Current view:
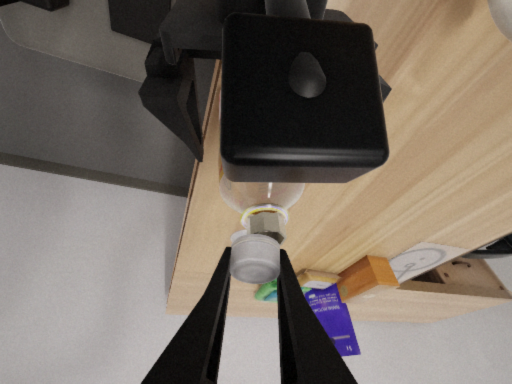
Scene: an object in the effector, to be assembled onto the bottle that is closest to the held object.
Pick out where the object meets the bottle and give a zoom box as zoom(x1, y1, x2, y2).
zoom(200, 190, 300, 290)
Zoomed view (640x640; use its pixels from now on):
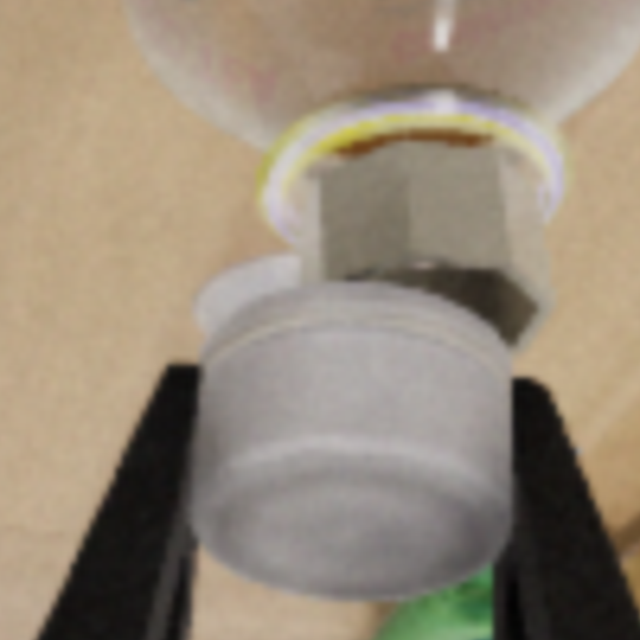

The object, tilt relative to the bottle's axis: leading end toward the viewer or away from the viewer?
away

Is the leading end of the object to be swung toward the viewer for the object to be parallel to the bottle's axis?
yes

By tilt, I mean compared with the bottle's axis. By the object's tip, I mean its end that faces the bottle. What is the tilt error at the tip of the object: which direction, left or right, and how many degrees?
Right, 4°

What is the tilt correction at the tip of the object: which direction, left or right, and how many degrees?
Left, 4°

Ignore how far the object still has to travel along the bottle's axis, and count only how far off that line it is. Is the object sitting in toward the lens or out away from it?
out

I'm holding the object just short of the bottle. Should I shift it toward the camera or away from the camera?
I should shift it toward the camera.

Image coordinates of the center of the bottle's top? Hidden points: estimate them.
(427, 321)

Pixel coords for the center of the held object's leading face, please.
(355, 374)

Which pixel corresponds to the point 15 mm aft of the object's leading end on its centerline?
(350, 525)

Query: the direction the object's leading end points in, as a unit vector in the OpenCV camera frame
[0.03, -0.69, 0.72]

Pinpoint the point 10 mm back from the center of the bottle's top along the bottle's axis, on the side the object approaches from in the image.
(437, 420)

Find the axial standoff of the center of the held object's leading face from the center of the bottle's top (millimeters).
3 mm

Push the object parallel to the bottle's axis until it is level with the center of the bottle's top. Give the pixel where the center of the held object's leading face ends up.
(354, 349)

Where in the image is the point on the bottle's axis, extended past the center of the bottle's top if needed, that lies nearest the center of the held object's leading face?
(430, 347)
